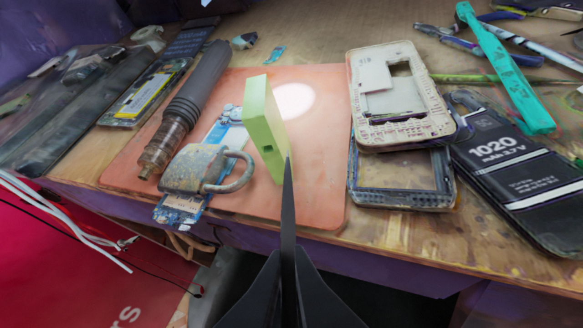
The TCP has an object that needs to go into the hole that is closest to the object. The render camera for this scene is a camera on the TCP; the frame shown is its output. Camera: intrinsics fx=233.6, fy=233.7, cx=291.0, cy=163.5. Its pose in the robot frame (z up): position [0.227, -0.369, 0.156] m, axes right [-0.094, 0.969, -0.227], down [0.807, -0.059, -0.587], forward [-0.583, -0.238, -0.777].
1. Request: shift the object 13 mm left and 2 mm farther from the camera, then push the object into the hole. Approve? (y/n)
No. Turn the object 21° counterclockwise, as seen from its back end. Then make that move, and push it straight in.

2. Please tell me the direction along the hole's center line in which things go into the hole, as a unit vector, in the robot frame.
[-0.99, -0.14, 0.00]

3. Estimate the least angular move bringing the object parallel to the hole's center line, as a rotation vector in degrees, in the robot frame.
[0, -1, 2]

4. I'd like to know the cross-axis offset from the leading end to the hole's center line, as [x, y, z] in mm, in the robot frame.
[1.7, -12.7, 1.3]

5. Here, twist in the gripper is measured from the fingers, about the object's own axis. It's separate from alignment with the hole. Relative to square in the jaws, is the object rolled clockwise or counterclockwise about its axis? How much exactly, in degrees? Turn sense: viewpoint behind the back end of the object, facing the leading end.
Unclear from this view: somewhere between 25° clockwise and 18° counterclockwise. A closer look or another angle would help.

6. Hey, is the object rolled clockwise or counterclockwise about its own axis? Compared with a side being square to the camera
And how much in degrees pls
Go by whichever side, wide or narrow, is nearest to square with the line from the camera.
Hard to tell from this view: probably between 41° clockwise and 2° counterclockwise. A closer look or another angle would help.

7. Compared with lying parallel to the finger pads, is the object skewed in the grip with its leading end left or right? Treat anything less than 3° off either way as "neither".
neither

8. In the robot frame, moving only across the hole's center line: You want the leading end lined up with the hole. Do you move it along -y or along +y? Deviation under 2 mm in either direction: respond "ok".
-y

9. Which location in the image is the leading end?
(287, 149)

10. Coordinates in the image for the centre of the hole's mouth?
(267, 149)

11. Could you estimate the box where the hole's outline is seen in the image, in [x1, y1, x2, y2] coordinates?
[260, 144, 274, 153]

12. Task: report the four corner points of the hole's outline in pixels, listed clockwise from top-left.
(260, 146), (271, 144), (274, 151), (263, 153)

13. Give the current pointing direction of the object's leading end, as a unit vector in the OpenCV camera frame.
[-0.01, -0.81, 0.59]

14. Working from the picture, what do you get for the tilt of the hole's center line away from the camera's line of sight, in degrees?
49°

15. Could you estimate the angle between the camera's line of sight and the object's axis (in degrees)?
50°

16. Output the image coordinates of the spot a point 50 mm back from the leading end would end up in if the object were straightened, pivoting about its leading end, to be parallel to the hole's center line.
(290, 223)

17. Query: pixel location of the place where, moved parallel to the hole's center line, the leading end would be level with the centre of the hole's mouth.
(287, 146)
